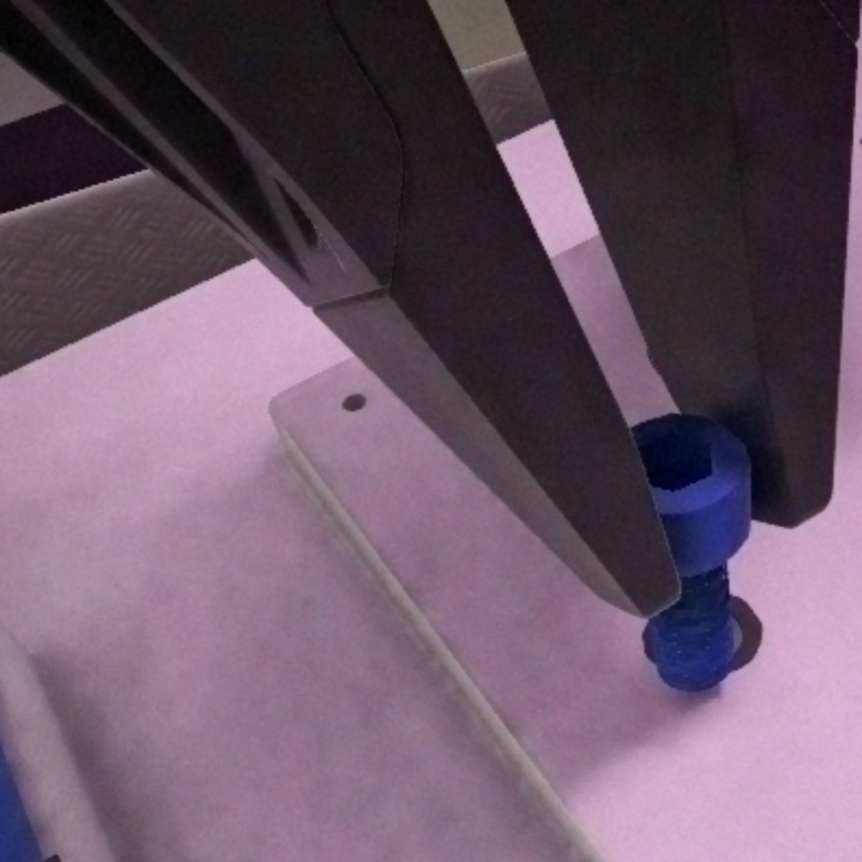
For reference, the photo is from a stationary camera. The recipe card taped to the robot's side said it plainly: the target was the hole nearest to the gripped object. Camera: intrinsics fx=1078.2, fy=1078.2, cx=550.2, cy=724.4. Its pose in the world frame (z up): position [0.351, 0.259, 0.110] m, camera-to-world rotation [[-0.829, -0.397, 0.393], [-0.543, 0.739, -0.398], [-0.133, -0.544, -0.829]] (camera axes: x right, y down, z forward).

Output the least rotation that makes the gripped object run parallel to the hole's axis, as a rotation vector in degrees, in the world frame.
[-2, -3, 0]
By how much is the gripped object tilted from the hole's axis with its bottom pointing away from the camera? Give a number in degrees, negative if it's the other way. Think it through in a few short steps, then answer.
Bottom at x=695, y=663
20 mm back along its center line: x=684, y=527
If it were straight, that would be at x=690, y=534
The difference has a component of 7.7 px away from the camera
At about 8.1 px/mm, that's 7.7 / 8.1 = 1.0 mm
Its top leans asin(1.0 / 20) = 3° that way, so its bottom points towards the camera
Answer: -3
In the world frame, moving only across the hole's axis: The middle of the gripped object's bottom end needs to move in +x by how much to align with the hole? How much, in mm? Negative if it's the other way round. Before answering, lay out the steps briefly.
Move right ≈ 0.8 mm, along [-0.86, -0.51, 0.00]
Move away from the camera ≈ 4.9 mm, along [0.51, -0.86, 0.00]
x: 0.8 × -0.86 + 4.9 × 0.51 = 1.8 mm
Answer: 1.8
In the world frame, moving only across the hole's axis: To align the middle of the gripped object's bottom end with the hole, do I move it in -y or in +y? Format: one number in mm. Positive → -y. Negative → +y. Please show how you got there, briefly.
Move right ≈ 0.8 mm, along [-0.86, -0.51, 0.00]
Move away from the camera ≈ 4.9 mm, along [0.51, -0.86, 0.00]
y: 0.8 × -0.51 + 4.9 × -0.86 = -4.6 mm
Answer: 4.6
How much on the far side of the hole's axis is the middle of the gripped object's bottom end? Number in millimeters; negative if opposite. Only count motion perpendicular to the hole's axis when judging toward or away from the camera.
-4.9
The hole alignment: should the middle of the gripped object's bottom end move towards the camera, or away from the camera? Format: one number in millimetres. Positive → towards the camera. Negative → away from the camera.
-4.9
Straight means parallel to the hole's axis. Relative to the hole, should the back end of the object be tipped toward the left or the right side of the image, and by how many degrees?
Toward the right side, 2 degrees
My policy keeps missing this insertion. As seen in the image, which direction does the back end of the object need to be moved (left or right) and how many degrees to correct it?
Right, 2 degrees
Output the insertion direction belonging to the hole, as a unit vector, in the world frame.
[0.00, 0.00, -1.00]
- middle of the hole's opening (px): x=702, y=633
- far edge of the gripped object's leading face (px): x=694, y=633
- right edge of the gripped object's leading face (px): x=735, y=661
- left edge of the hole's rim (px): x=661, y=635
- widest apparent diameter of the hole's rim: 81 px
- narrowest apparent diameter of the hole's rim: 63 px
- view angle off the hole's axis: 38°
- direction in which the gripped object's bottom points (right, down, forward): [0.16, 0.58, 0.80]
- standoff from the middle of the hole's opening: 1.0 mm
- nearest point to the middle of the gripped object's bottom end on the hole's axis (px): x=701, y=627
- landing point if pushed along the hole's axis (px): x=695, y=669
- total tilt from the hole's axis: 3°
